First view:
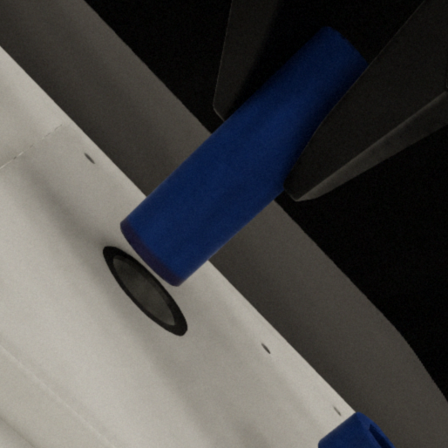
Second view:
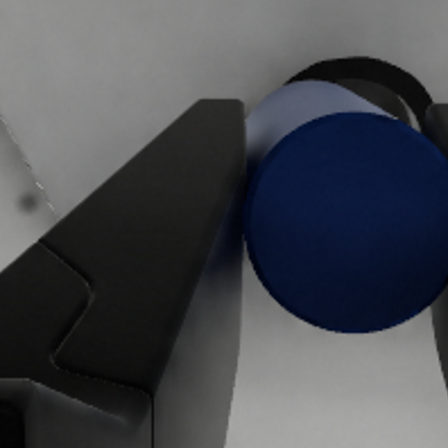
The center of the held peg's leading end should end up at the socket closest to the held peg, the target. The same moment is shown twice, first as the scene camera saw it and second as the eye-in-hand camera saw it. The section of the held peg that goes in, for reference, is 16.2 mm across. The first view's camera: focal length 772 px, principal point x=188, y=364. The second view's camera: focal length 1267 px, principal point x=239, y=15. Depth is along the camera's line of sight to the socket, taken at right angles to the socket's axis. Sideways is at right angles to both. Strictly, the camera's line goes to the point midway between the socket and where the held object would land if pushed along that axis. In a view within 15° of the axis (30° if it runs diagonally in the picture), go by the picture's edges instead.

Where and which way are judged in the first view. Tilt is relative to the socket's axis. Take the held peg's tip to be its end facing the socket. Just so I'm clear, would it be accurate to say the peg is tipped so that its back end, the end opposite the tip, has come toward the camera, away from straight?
No

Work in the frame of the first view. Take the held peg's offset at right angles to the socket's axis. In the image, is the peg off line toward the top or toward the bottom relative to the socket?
Toward the top

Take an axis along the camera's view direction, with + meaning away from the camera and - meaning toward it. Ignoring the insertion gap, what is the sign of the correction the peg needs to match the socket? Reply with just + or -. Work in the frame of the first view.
-
